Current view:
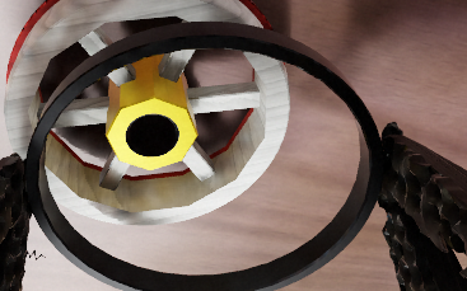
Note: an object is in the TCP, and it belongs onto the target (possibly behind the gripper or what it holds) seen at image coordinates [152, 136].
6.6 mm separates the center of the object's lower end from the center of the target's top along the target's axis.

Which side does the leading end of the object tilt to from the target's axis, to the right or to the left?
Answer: Right
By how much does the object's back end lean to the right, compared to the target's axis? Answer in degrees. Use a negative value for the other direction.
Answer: -5
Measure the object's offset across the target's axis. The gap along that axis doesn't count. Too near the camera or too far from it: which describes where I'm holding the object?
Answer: Too far from it.
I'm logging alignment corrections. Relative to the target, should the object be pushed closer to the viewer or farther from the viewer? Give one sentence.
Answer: It should be pushed closer to the viewer.
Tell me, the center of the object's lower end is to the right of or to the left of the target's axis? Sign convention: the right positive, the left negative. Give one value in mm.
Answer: 10
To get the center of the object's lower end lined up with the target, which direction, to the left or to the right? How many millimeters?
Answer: Left, 10 mm
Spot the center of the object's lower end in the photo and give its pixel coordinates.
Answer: (202, 172)
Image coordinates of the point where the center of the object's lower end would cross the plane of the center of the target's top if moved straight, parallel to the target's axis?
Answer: (198, 152)
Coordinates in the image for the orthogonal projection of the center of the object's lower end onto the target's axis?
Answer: (154, 156)
